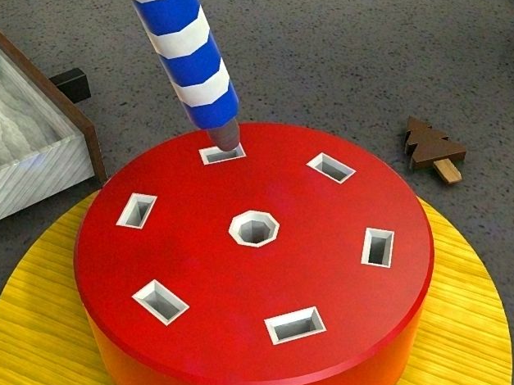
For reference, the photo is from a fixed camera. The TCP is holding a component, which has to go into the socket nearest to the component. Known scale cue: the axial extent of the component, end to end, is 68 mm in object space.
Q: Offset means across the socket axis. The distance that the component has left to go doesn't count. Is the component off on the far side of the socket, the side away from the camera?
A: Yes
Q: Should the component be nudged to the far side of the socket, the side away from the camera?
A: No
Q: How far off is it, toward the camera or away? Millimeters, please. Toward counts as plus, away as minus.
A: -2.5 mm
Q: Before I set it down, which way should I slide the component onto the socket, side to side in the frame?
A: Right
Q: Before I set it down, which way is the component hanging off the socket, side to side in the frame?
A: Left
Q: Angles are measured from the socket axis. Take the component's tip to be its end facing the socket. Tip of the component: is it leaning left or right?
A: Right.
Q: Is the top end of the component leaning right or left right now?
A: Left
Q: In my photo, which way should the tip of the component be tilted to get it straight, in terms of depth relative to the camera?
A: Toward the camera
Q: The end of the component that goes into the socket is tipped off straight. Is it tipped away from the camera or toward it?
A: away
